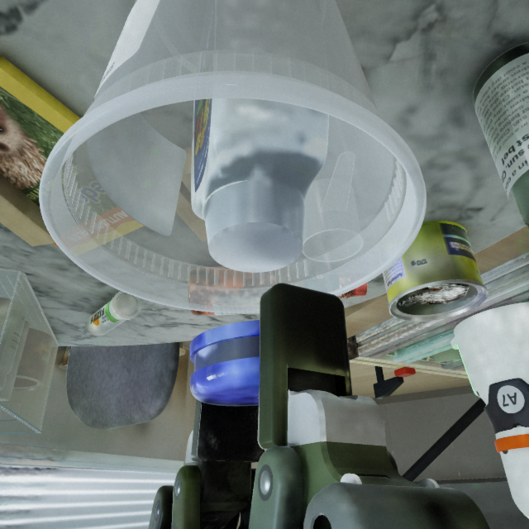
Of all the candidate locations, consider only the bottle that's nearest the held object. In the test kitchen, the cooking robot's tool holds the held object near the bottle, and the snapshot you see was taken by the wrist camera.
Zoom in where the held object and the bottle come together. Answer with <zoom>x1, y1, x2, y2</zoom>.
<zoom>120, 190, 350, 420</zoom>
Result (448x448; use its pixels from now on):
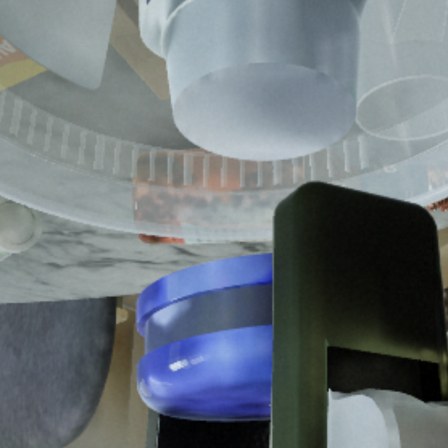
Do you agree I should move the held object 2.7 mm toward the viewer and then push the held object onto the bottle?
No. Swing the held object's back end 2.8° to the left and 2.8° toward the viewer, pivoting on its leading end. Then make that move, and guide it straight on.
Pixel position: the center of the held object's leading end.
[272, 296]
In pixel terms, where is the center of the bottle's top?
[265, 116]
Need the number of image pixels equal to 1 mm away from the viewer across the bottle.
3.2
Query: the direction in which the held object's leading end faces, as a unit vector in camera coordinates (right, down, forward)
[-0.08, -0.89, 0.45]
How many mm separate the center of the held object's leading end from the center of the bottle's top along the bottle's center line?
30.0 mm
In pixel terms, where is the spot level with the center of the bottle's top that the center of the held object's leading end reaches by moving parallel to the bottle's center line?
[267, 125]
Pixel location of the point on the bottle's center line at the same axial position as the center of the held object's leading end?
[269, 290]
